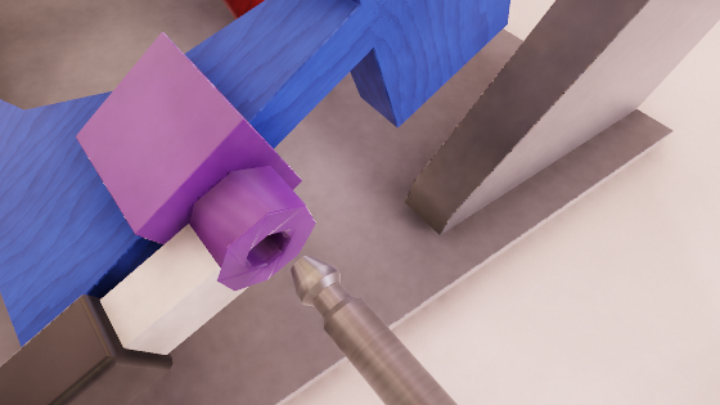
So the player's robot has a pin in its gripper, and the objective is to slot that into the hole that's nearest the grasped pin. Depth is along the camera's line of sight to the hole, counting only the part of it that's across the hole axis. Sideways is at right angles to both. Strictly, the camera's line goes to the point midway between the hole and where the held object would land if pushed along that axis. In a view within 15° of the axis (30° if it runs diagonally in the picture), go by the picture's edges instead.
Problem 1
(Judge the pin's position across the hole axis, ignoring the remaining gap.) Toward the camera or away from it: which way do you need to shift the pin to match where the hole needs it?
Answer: Away

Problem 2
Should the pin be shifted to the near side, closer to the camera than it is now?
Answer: No

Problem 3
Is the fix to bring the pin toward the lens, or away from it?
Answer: Away from the lens, 5.4 mm.

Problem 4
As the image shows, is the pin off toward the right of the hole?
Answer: Yes
